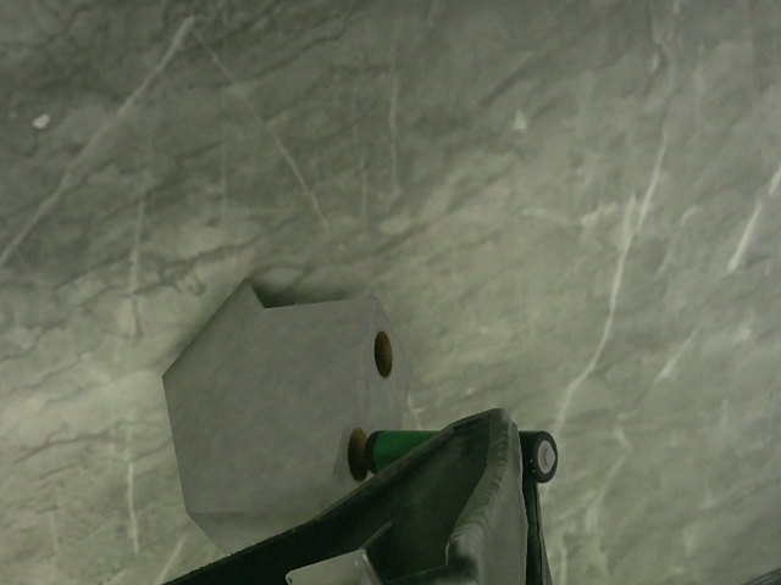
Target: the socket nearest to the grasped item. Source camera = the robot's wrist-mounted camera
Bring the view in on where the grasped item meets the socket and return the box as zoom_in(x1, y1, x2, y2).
zoom_in(310, 390, 440, 520)
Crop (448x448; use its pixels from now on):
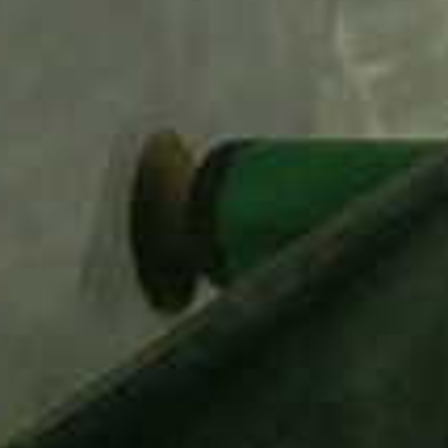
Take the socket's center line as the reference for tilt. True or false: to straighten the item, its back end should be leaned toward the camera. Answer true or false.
false
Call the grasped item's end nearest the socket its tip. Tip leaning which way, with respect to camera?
Away from the camera.
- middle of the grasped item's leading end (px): (228, 216)
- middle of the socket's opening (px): (168, 226)
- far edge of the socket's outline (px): (203, 224)
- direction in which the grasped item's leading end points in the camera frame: [-0.77, 0.09, 0.63]
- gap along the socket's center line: 4.5 mm
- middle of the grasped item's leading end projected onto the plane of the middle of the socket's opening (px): (165, 219)
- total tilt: 18 degrees
